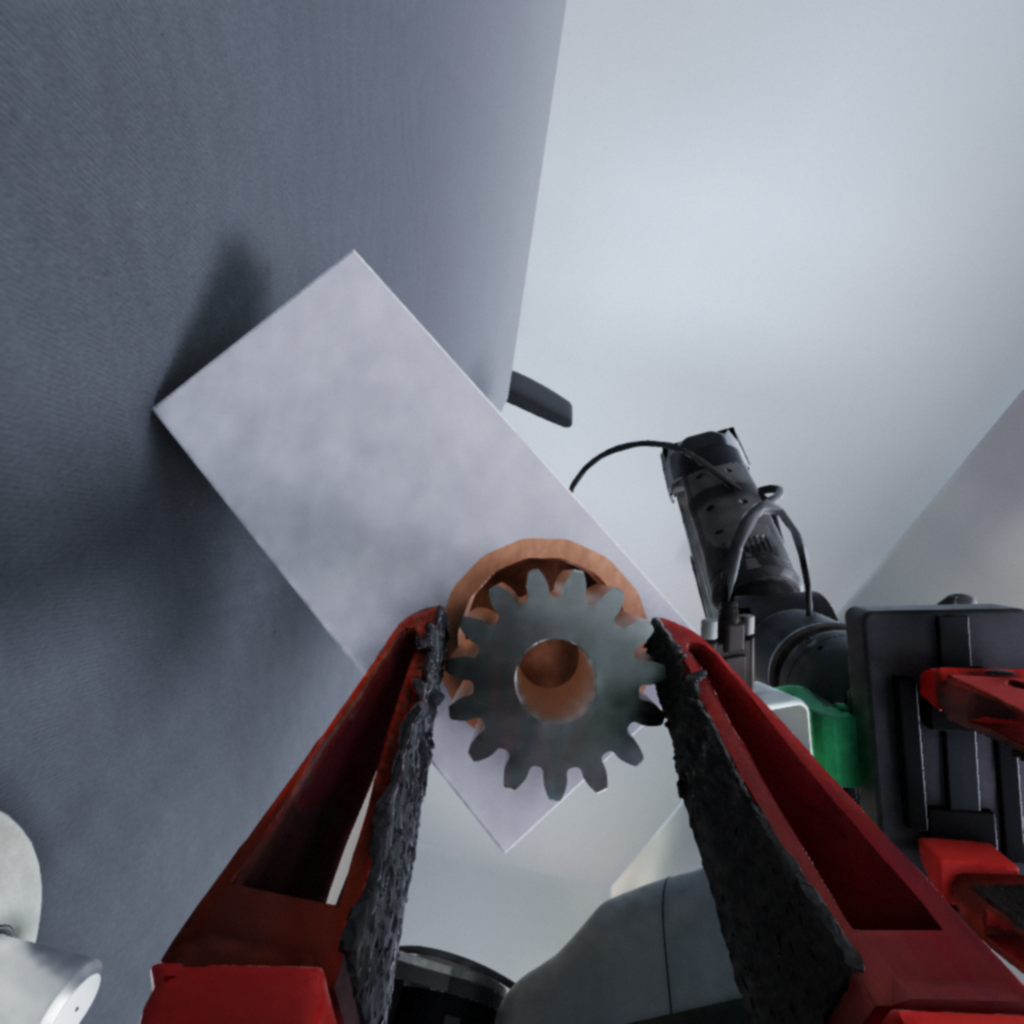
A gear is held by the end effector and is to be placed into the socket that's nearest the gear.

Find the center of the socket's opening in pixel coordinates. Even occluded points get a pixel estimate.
(544, 644)

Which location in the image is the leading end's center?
(548, 655)

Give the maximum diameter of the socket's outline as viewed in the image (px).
179

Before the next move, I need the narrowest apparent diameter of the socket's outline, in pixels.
173

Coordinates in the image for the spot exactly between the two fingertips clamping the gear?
(548, 638)

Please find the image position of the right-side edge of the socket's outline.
(632, 644)

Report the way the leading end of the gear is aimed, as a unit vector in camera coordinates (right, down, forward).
[0.02, 0.14, 0.99]

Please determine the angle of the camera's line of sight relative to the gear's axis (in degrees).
11

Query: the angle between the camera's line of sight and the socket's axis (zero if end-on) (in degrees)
11

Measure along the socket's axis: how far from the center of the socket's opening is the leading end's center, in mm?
Can't tell exactly when looking along the axis: about 0 to 11 mm. A side view would help.

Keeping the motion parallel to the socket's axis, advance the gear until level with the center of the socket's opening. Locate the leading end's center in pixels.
(547, 654)

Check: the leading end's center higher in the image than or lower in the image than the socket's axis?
lower

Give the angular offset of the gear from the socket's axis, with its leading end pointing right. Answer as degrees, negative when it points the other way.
0

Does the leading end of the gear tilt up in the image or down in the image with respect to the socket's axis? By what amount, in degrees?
1° down

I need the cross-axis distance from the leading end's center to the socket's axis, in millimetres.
2.4
